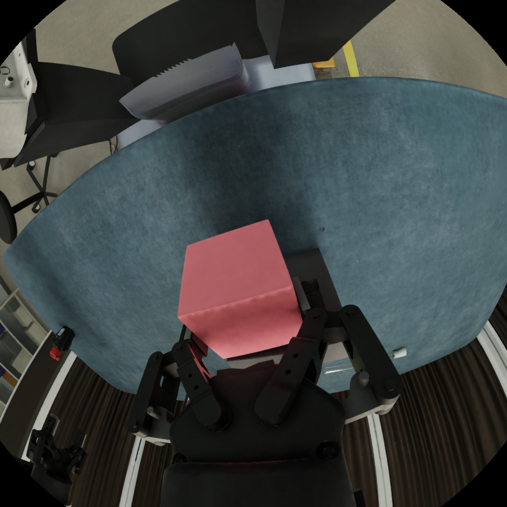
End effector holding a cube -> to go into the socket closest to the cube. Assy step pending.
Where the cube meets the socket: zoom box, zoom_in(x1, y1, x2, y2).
zoom_in(130, 190, 390, 450)
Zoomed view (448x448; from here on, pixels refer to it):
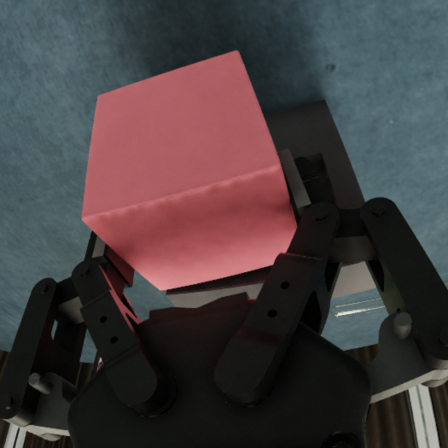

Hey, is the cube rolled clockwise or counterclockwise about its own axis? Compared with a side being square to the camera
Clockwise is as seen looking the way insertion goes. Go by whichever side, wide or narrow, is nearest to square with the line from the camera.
Clockwise

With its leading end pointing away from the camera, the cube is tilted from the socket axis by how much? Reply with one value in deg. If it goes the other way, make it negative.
+11

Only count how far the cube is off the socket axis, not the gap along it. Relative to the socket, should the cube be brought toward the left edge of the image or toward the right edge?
It should be brought toward the right edge.

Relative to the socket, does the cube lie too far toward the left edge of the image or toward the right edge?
It lies too far toward the left edge.

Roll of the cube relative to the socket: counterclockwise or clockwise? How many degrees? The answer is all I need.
Counterclockwise, 6°

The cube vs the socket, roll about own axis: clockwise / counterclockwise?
Counterclockwise

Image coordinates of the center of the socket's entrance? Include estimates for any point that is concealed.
(269, 206)

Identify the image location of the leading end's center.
(219, 217)

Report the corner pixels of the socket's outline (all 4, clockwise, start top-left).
(209, 176), (321, 151), (347, 242), (203, 269)

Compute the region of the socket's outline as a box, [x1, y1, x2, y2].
[203, 151, 347, 269]

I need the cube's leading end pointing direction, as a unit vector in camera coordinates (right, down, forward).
[0.28, 0.71, 0.65]

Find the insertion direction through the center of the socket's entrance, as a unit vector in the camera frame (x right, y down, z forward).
[0.30, 0.82, 0.49]

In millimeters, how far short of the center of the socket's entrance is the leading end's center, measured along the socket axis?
9.4 mm

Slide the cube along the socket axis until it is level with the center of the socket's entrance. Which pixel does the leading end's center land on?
(224, 228)
